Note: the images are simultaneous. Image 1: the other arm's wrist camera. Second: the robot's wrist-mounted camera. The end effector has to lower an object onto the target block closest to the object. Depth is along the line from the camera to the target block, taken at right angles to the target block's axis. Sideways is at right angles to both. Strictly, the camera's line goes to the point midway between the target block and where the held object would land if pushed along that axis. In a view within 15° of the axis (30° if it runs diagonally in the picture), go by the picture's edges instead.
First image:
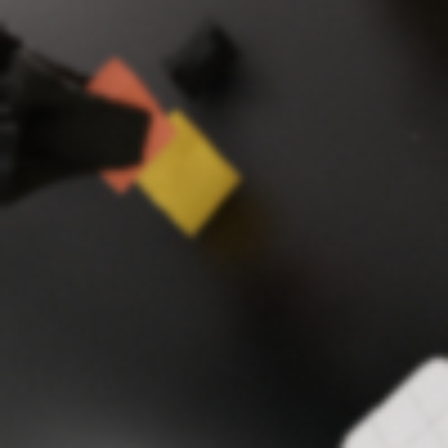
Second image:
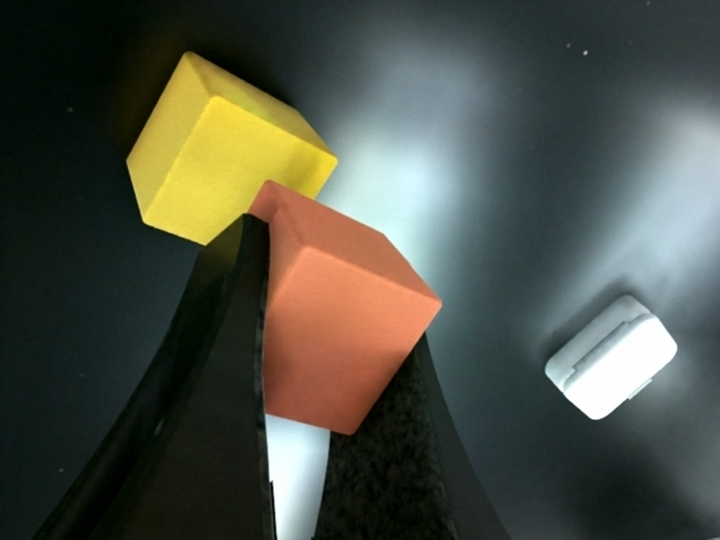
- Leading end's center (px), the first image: (138, 151)
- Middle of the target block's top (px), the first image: (163, 152)
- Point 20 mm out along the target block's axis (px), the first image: (138, 124)
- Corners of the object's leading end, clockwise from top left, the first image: (155, 110), (179, 132), (121, 195), (100, 170)
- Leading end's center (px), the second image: (290, 270)
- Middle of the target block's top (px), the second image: (244, 189)
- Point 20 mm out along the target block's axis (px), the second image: (268, 232)
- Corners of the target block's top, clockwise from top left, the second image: (213, 91), (341, 159), (269, 269), (139, 222)
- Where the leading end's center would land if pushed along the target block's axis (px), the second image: (269, 232)
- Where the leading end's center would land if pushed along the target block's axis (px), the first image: (161, 175)
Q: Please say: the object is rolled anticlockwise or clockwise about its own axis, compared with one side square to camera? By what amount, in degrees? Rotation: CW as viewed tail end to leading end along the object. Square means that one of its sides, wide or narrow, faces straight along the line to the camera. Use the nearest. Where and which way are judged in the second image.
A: Anticlockwise, 34.5 degrees
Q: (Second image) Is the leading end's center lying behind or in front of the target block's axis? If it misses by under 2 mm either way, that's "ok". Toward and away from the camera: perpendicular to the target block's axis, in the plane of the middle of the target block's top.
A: Behind
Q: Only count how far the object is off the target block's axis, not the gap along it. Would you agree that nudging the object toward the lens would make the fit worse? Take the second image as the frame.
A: No
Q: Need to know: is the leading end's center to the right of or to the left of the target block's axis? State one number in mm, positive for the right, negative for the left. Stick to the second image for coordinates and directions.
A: 0.4
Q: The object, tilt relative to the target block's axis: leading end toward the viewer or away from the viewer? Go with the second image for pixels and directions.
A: Away
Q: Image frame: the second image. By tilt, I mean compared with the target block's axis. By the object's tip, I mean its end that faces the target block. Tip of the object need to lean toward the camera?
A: Yes
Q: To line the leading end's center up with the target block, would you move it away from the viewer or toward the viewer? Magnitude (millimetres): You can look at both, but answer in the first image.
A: Away, 11.8 mm
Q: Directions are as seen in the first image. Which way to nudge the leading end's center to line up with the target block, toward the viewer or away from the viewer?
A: Away
